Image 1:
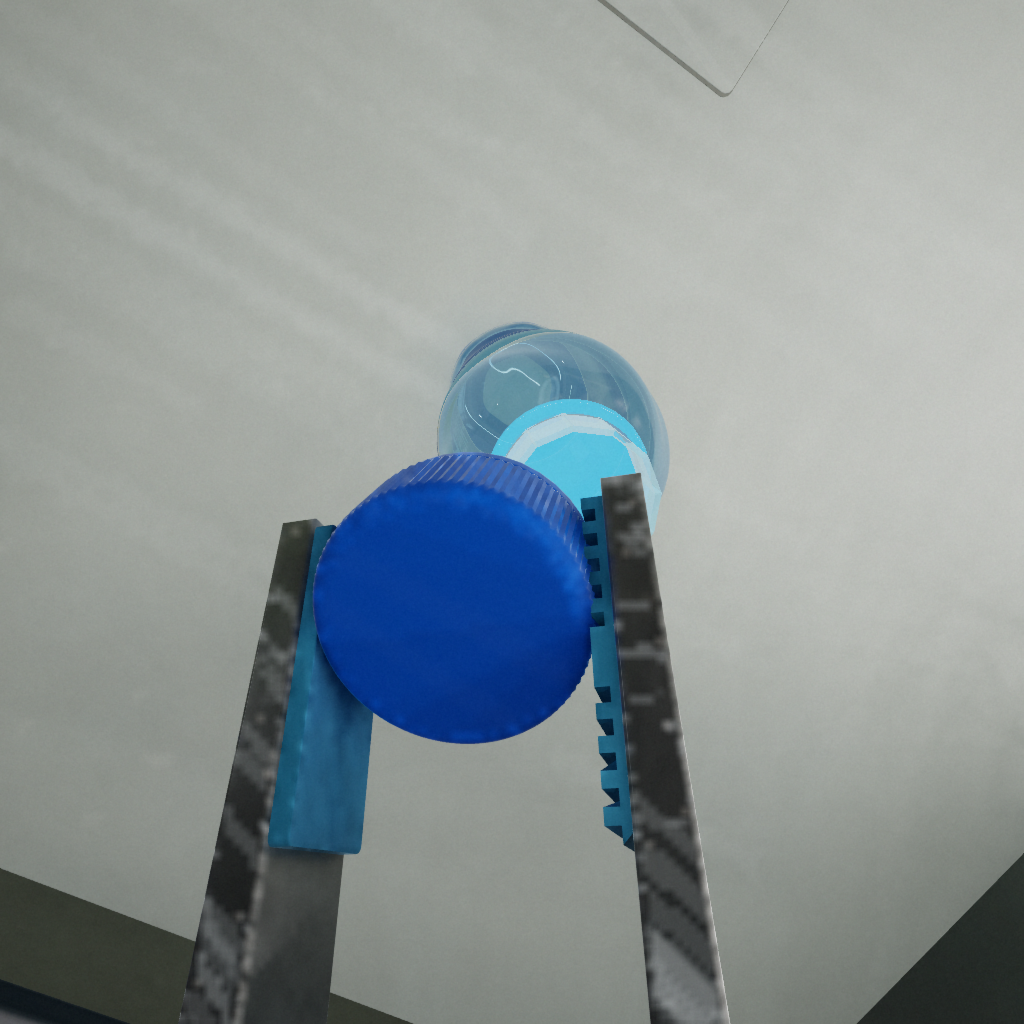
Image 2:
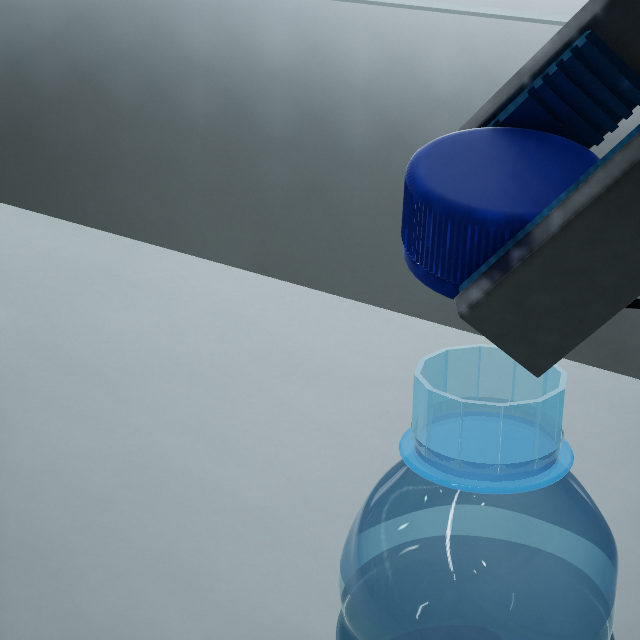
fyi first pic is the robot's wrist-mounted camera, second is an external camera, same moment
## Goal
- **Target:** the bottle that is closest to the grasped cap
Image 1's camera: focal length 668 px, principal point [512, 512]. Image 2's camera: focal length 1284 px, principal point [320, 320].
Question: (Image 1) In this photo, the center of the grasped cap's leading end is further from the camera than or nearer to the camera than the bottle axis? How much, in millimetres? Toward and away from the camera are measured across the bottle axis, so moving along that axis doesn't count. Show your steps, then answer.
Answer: Image 1: leading end at [476, 568], bottle at [581, 505]
Image 2: leading end at [501, 257], bottle at [490, 373]
Let g be the gap along the axis, d the offset away from image 1's camera, and s the offset to the right in image 1
s ≈ -22.7 mm
In image 1 it looks 0.7 mm out along the axis: 0.33 g + 0.92 d + 0.22 s = 0.7
In image 2 it looks 24.0 mm out along the axis: 0.92 g + 0.13 d + 0.38 s = 24.0
Solving: g = 36.4 mm, d = -6.9 mm
So: nearer, 6.9 mm

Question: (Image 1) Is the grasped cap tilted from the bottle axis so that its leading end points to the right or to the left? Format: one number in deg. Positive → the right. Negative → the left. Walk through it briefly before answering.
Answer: Leading end at [476, 568]
20 mm back along its center line: [447, 624]
If it were straight, that would be at [478, 622]
The difference has a component of 30.5 px to the left
At about 7.15 px/mm, that's 30.5 / 7.15 = 4.3 mm
Its tail end leans asin(4.3 / 20) = 12° that way, so its leading end points to the right
So: 12

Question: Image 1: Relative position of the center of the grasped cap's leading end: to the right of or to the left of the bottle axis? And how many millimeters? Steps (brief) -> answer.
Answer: Leading end at [476, 568], bottle at [581, 505]
Gap along the axis ≈ 36.4 mm
Pushed straight on, it lands at [474, 506]
Its miss has a component of 102.8 px to the left
Scale that way ≈ 4.53 px/mm
Offset = 102.8 / 4.53 = 22.7 mm
So: left, 22.7 mm
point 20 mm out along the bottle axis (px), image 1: [598, 534]
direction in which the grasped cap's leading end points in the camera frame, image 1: [0.16, -0.31, 0.94]
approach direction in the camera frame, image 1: [-0.06, -0.29, 0.95]
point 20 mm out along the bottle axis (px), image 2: [495, 292]
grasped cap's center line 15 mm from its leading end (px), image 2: [507, 193]
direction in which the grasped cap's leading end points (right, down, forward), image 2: [0.00, 0.83, 0.56]
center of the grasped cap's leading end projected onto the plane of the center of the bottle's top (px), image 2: [491, 416]

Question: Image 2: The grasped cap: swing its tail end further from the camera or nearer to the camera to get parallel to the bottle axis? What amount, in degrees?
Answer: further, 13°
